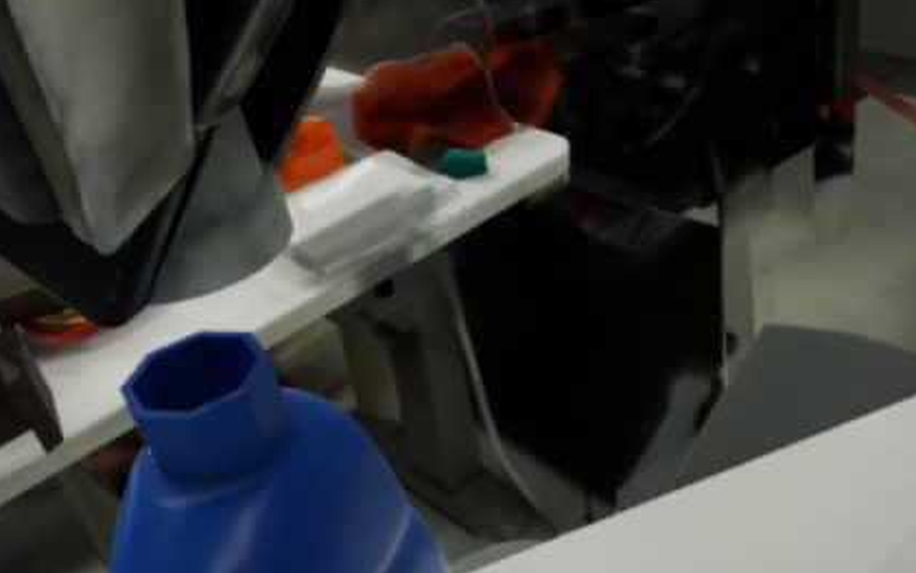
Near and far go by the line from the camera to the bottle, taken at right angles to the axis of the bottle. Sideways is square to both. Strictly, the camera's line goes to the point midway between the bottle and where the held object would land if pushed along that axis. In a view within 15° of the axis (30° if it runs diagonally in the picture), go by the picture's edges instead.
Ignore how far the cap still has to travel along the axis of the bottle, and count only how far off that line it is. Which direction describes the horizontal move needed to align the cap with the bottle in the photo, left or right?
Left
